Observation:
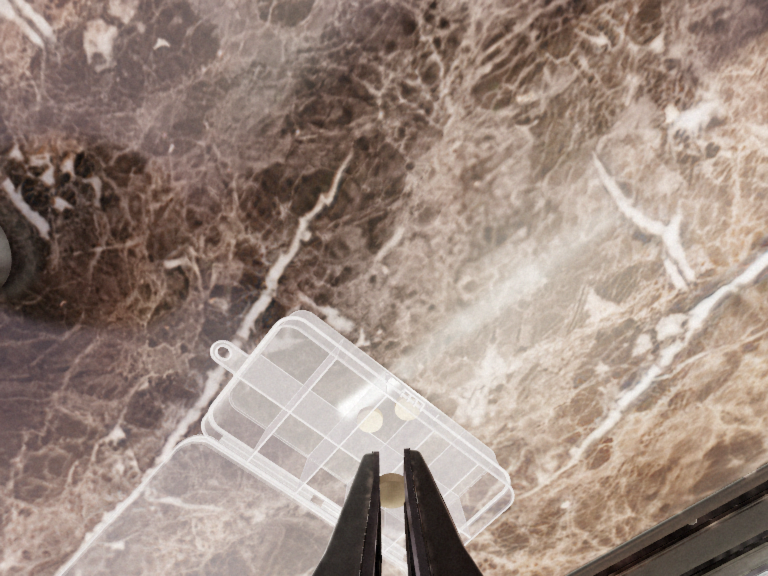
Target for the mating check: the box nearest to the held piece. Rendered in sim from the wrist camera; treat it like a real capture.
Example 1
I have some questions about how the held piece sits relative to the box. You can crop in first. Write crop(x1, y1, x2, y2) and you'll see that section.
crop(290, 360, 470, 540)
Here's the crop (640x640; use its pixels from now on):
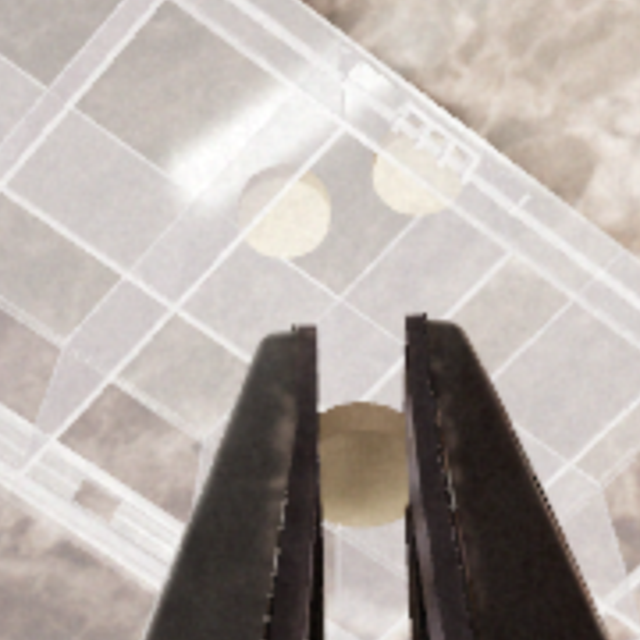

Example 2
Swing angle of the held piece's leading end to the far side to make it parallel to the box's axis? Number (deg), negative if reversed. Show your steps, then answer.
If it were straight, the held piece would be seen about 47° from end-on
It's seen about 52° from end-on
Its back end leans 52 - 47 = 5° to the far side, so its leading end points to the near side
Answer: 5
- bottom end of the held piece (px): [360, 434]
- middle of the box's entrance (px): [342, 279]
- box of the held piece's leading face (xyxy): [298, 387, 422, 480]
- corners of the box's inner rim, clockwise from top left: [345, 129], [508, 250], [339, 419], [179, 308]
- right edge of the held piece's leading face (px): [423, 433]
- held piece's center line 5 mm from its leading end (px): [362, 488]
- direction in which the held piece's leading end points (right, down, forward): [0.00, -0.29, 0.96]
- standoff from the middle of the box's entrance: 19.7 mm
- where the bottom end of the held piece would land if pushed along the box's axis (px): [356, 279]
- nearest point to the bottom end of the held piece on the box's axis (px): [344, 434]
